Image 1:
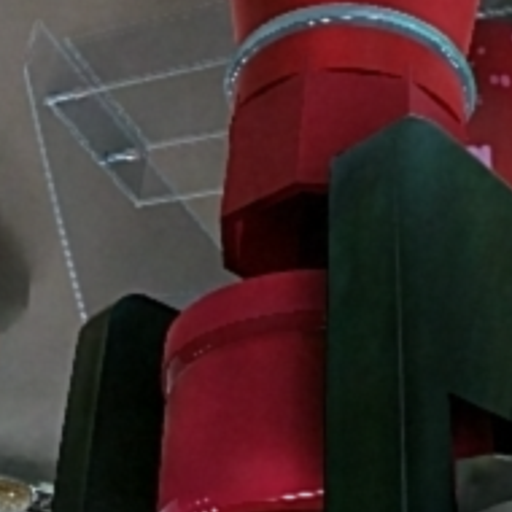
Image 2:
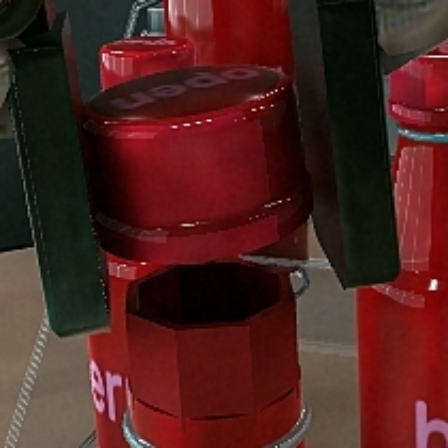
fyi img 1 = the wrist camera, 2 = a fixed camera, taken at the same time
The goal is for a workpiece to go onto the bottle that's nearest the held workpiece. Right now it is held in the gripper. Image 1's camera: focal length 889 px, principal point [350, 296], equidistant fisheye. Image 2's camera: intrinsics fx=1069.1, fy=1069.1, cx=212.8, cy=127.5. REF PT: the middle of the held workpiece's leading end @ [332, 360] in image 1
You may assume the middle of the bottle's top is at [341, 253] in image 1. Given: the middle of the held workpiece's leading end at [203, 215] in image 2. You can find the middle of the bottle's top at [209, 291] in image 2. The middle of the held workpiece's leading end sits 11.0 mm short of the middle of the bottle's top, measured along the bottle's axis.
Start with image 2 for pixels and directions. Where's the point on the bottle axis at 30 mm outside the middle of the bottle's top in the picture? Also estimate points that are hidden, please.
[195, 74]

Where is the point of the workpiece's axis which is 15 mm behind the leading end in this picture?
[187, 107]

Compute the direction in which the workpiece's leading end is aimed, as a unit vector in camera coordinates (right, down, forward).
[0.14, 0.95, 0.29]

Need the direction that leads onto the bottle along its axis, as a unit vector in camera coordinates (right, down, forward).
[0.06, 0.96, 0.26]

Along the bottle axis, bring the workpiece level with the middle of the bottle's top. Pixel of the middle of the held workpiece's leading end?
[208, 293]

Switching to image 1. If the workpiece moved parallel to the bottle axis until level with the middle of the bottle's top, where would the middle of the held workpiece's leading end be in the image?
[338, 250]

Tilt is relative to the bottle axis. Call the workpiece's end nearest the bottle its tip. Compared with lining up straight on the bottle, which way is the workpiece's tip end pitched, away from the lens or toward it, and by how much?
Away from the lens, 4°

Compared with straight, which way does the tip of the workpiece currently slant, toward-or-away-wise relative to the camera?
Away from the camera

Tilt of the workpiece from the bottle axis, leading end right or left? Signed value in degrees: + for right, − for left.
-2
